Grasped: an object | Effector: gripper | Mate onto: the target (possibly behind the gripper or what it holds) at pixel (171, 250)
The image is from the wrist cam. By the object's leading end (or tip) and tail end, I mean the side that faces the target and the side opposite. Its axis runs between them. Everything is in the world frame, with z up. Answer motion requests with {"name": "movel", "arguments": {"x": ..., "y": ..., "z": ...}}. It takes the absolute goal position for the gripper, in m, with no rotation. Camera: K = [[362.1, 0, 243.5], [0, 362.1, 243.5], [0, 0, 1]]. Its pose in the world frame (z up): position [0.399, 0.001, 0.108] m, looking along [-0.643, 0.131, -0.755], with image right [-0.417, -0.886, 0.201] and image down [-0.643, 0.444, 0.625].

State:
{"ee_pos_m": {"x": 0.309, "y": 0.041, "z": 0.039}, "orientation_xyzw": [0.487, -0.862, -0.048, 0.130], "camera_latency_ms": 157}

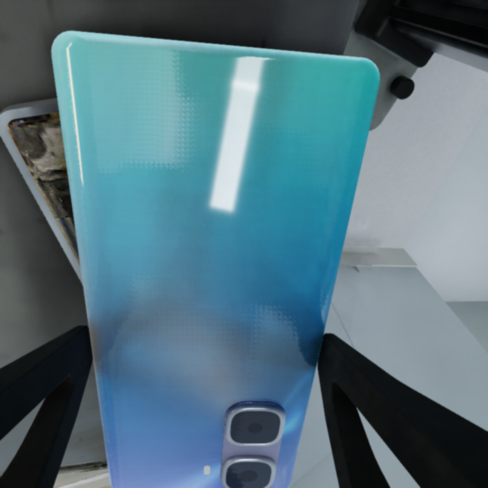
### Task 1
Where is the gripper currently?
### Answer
{"x": 0.309, "y": 0.041, "z": 0.039}
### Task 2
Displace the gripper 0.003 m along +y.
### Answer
{"name": "movel", "arguments": {"x": 0.309, "y": 0.044, "z": 0.039}}
